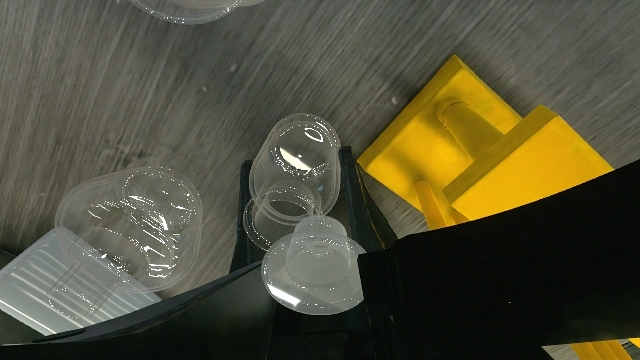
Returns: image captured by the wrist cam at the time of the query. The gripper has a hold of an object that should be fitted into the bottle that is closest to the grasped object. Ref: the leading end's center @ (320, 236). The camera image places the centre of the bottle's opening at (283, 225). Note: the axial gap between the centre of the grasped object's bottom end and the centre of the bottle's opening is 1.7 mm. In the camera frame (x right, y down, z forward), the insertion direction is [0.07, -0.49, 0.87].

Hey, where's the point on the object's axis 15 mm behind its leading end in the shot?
(318, 263)
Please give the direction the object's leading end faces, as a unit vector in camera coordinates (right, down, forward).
[0.05, -0.50, 0.86]
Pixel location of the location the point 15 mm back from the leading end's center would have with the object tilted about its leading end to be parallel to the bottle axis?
(317, 263)
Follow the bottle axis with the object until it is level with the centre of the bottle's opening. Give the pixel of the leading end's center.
(320, 233)
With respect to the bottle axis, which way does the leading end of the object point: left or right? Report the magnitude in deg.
1° left
